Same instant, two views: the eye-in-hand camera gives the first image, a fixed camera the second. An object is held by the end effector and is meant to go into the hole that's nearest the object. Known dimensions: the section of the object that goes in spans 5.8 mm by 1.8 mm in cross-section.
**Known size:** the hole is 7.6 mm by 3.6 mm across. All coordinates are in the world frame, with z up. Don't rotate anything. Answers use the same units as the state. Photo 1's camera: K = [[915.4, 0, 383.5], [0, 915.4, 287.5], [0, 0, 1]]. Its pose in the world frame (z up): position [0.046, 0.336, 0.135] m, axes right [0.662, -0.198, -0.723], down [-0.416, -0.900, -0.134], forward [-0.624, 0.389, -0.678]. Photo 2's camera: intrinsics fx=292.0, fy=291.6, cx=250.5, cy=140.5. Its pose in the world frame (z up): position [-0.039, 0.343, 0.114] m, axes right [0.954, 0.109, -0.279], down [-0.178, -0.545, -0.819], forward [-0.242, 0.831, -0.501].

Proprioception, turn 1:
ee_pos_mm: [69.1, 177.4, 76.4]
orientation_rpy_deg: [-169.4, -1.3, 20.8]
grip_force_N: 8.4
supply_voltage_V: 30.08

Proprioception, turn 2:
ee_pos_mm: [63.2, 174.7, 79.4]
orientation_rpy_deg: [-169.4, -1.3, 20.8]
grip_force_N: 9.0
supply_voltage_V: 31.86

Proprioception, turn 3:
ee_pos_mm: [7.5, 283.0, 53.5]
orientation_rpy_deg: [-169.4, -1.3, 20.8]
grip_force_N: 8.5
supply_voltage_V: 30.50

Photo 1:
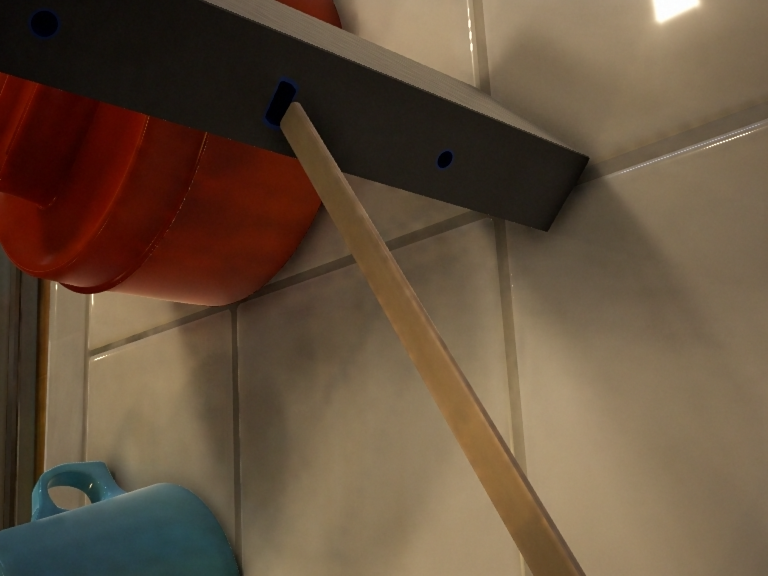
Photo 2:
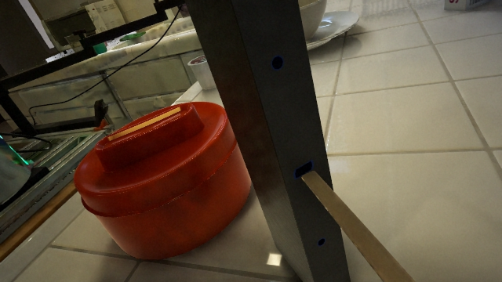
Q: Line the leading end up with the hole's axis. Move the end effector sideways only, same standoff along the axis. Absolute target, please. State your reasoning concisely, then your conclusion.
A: Now at [7.5, 283.0, 53.5]
Move by [0.3, 0.2, 0.1]
x: 7.5 + 0.3 = 7.8
y: 283.0 + 0.2 = 283.2
z: 53.5 + 0.1 = 53.6
Answer: [7.8, 283.2, 53.6]

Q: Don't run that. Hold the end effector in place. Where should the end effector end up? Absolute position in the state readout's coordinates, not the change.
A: [7.5, 283.0, 53.5]
